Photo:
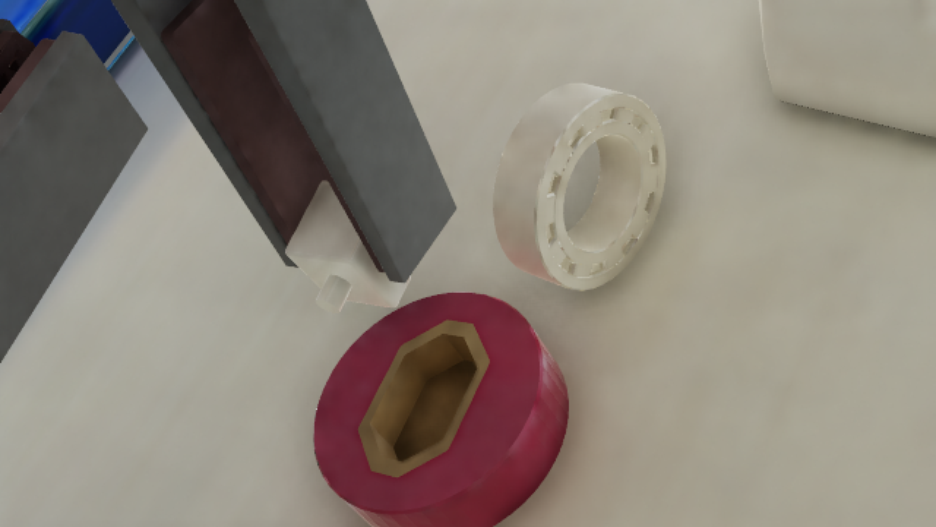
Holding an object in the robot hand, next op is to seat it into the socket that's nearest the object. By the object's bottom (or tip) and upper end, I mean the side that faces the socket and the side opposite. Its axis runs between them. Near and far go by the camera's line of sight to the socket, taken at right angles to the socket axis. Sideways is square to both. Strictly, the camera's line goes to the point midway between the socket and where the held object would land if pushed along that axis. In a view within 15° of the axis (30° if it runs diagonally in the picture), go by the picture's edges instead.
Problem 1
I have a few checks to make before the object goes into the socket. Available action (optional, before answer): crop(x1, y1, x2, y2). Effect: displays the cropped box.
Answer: crop(230, 110, 620, 500)
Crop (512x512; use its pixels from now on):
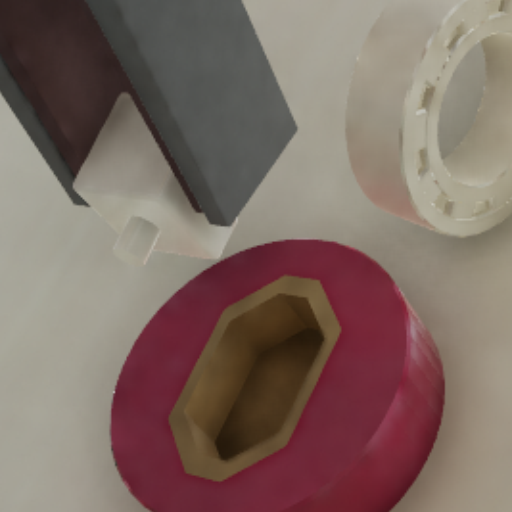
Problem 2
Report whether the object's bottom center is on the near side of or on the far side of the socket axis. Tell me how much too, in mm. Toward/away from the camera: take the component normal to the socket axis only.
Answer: 9.6 mm to the far side
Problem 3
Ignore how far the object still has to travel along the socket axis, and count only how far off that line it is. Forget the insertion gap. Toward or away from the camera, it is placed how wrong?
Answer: Too far away from the camera
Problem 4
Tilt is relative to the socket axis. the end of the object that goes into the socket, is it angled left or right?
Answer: right
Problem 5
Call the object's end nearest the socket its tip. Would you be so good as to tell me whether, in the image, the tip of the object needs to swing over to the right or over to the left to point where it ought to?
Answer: It needs to swing 3° over to the left.
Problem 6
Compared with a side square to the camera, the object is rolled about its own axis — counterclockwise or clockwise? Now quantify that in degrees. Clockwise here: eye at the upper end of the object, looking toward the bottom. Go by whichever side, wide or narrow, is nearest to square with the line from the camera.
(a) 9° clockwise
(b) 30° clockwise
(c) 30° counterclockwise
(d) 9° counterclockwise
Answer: c
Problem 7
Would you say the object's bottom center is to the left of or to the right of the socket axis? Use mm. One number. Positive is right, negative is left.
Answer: +9.8
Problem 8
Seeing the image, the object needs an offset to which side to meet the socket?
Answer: The left
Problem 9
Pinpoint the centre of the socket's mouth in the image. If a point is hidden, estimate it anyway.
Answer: [254, 374]
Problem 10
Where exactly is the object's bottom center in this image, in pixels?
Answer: [198, 207]
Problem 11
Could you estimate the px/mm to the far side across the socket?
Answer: 4.8
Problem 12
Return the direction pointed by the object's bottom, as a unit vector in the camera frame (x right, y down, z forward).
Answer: [0.44, 0.53, 0.72]
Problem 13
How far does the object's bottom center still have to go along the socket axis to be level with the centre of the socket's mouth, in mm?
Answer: 25.5 mm
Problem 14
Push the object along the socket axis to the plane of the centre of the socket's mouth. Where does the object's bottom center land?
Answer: [273, 300]
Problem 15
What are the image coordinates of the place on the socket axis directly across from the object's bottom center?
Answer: [175, 283]
